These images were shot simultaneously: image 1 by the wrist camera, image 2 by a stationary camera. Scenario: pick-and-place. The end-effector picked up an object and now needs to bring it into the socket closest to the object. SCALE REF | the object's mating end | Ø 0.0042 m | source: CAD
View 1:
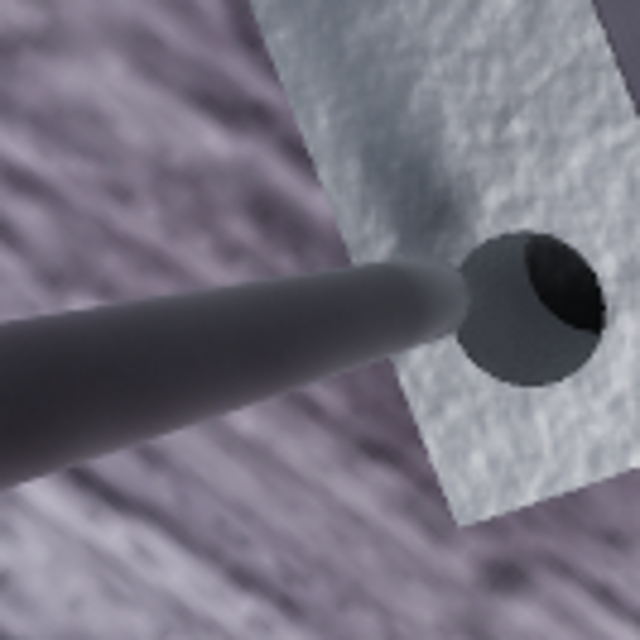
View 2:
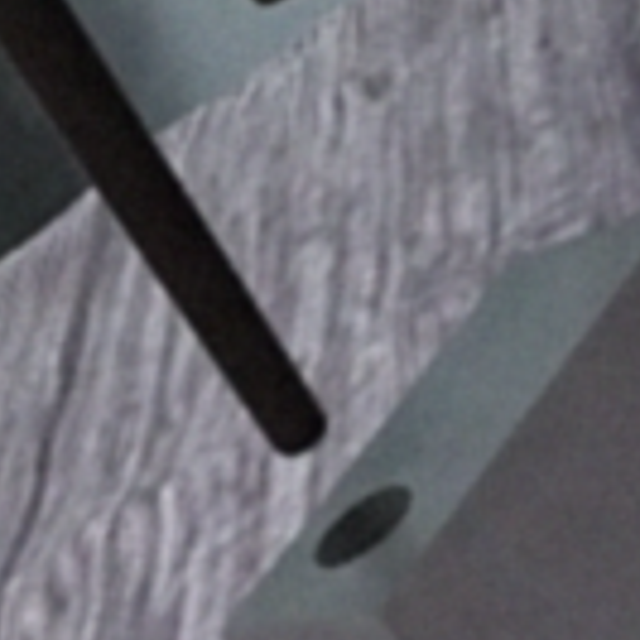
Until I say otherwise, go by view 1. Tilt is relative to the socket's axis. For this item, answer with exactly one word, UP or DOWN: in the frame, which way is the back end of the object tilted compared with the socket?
UP
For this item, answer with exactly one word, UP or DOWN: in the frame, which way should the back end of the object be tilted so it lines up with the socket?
DOWN
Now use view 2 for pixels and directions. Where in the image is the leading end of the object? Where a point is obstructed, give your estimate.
(307, 443)
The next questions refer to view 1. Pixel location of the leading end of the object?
(431, 296)
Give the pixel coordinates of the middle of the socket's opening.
(526, 309)
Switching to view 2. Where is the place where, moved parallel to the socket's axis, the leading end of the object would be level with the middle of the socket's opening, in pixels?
(355, 505)
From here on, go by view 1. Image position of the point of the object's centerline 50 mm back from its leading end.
(110, 377)
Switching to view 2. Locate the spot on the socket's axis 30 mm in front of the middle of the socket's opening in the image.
(44, 120)
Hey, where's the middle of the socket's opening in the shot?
(362, 526)
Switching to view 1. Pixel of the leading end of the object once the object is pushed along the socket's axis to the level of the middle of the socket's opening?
(456, 280)
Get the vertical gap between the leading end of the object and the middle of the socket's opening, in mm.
5.0 mm
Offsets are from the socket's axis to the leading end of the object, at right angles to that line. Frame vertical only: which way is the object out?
Toward the top
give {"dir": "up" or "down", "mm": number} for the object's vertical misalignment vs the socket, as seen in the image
{"dir": "up", "mm": 1.1}
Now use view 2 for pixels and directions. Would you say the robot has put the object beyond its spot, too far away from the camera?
Yes
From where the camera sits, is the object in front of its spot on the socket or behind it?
behind
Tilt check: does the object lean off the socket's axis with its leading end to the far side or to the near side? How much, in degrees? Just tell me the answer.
Near side, 1 degree
